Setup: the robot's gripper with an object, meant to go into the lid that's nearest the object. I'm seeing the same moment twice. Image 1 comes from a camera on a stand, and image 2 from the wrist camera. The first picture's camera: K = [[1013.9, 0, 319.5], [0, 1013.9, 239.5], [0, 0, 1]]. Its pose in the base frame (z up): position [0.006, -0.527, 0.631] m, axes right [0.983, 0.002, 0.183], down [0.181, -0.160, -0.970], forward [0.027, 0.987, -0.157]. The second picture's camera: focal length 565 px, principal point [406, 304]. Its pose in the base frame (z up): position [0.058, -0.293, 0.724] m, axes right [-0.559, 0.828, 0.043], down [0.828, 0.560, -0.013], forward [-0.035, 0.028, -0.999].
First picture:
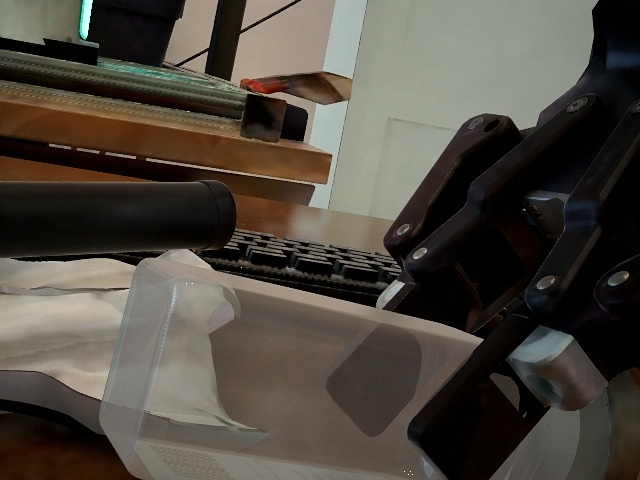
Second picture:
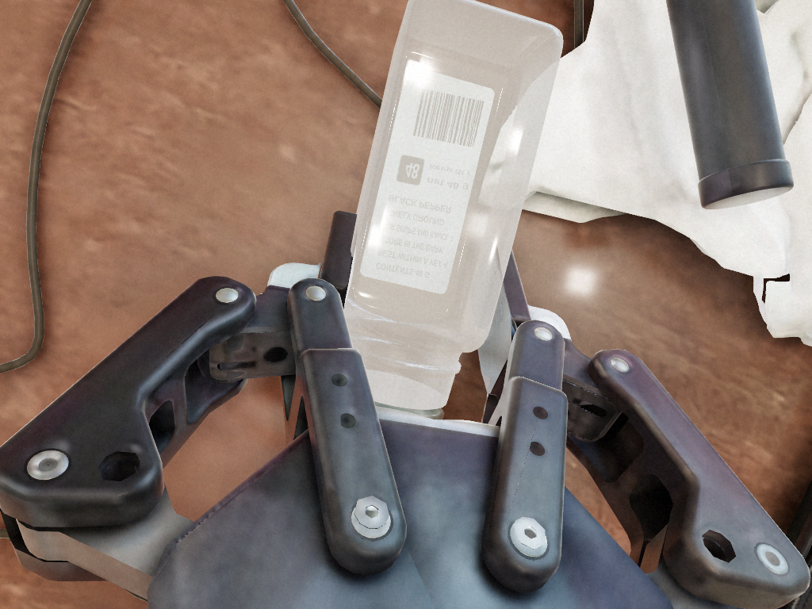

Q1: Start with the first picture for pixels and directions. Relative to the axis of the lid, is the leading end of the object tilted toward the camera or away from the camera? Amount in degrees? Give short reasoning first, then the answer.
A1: If it were straight, the object would be seen about 56° from end-on
It's seen about 53° from end-on
Its rear end leans 56 - 53 = 3° toward the camera, so its leading end points away from the camera
Answer: 3° away
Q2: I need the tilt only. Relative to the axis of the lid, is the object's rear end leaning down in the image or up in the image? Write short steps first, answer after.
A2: Leading end at [533, 432]
50 mm back along its center line: [363, 401]
If it were straight, that would be at [356, 421]
The difference has a component of 20.9 px up in the image
At about 4.26 px/mm, that's 20.9 / 4.26 = 4.9 mm
Its rear end leans asin(4.9 / 50) = 6° that way, so its leading end points down in the image
Answer: up
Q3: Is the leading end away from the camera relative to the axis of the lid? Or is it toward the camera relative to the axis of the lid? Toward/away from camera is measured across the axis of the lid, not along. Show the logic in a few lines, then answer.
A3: The first picture: leading end at [533, 432], lid at [555, 429]
The second picture: leading end at [388, 388], lid at [370, 394]
Let g be the gap along the axis, d the offset away from the first picture's camera, and s the offset downward in the first picture
s ≈ 1.1 mm
In the first picture it looks 5.3 mm out along the axis: 0.82 g + 0.58 d = 5.3
In the second picture it looks 4.9 mm across the axis (right is positive): 0.93 d - 0.36 s = 4.9
Solving: g = 2.4 mm, d = 5.7 mm
Answer: away
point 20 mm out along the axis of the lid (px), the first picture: [487, 425]
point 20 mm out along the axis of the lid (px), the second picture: [386, 328]
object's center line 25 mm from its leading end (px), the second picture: [408, 308]
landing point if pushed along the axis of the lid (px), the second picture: [386, 396]
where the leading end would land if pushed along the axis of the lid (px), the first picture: [542, 433]
